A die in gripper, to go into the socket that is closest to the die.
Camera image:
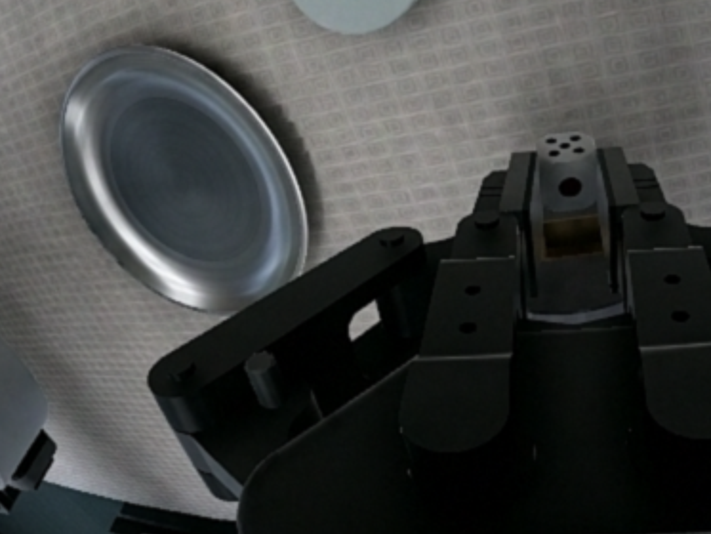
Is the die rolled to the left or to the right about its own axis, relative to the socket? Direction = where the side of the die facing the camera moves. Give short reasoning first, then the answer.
Across its leading end, its midline runs from (539, 199) to (596, 192)
Matched to the socket, that would run from (539, 197) to (597, 194)
So it's rolled about 6° to the right
So: right

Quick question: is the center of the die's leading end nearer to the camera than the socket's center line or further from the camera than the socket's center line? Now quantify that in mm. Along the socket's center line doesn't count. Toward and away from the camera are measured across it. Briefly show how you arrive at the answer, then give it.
Leading end at (568, 195), socket at (572, 236)
Gap along the axis ≈ 14.7 mm
Pushed straight in, it lands at (575, 237)
Its miss has a component of 1.4 px nearer to the camera
Scale that way ≈ 1.95 px/mm
Offset = 1.4 / 1.95 = 0.7 mm
So: nearer, 0.7 mm

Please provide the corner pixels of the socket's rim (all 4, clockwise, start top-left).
(541, 223), (601, 215), (605, 250), (540, 258)

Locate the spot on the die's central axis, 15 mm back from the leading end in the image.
(565, 150)

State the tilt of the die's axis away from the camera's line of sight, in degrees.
55 degrees

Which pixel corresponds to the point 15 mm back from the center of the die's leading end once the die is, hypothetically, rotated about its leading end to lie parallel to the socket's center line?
(560, 149)

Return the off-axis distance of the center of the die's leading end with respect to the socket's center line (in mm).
1.2 mm
